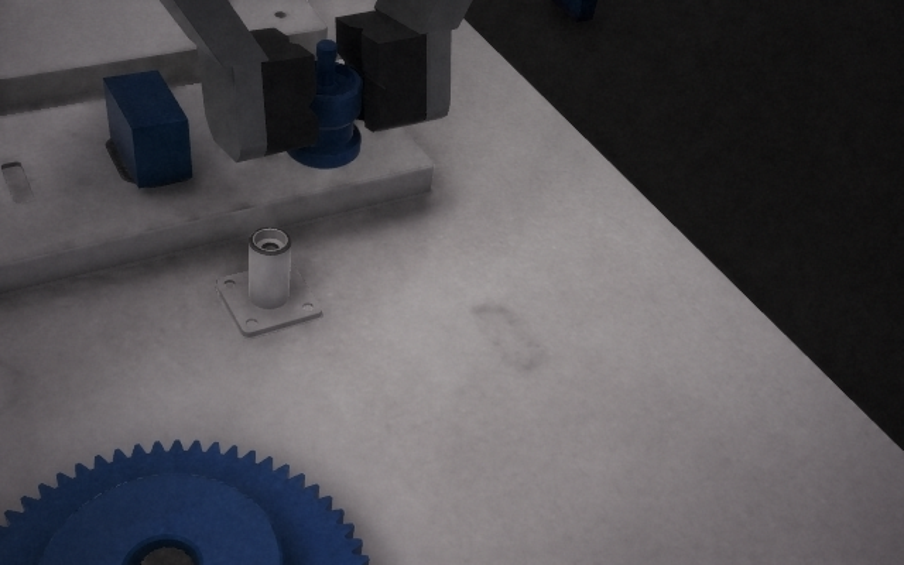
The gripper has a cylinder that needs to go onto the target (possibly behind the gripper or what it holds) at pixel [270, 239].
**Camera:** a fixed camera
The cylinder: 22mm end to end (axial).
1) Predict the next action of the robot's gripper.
Shift the cylinder 9.3 mm left and 3.1 mm to the near side. Then slide it straight on.
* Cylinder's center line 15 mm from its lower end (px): (326, 79)
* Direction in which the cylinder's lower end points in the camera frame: [-0.13, 0.73, 0.67]
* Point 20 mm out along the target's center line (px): (271, 158)
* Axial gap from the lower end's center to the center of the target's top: 20.8 mm
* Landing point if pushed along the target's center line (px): (317, 231)
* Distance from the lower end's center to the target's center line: 9.8 mm
